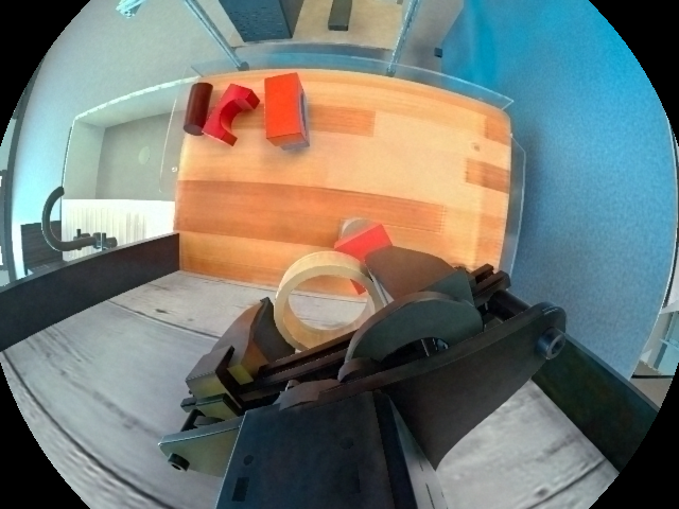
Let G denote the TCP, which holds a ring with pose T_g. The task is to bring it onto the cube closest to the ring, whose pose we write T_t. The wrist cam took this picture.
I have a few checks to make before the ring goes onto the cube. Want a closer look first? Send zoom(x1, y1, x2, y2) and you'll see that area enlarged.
zoom(230, 150, 480, 400)
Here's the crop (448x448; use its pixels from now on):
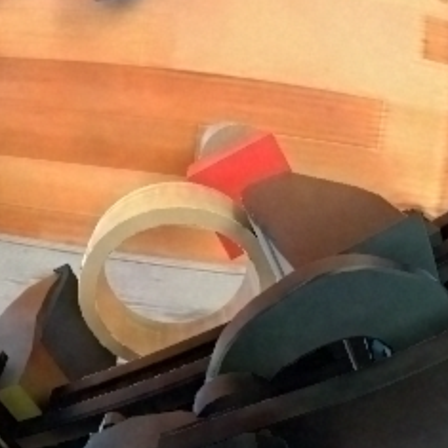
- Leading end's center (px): (175, 264)
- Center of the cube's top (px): (251, 198)
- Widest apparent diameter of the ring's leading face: 174 px
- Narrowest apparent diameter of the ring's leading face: 152 px
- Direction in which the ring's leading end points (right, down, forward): [-0.07, -0.32, 0.95]
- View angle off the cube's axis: 12 deg

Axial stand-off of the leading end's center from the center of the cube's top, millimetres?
Can't tell exactly from nearly end-on: probably 29 to 43 mm. A look from the side would settle it.
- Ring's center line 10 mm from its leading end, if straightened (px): (172, 280)
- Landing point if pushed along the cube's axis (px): (181, 230)
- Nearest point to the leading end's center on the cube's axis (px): (267, 224)

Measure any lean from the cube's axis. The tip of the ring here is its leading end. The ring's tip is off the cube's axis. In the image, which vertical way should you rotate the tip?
Down

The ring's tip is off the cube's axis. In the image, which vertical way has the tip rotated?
Up

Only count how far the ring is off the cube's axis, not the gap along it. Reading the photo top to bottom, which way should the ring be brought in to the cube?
Toward the top

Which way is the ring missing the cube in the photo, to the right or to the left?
It's missing it to the left.

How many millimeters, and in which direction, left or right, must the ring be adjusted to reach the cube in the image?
20.9 mm, right
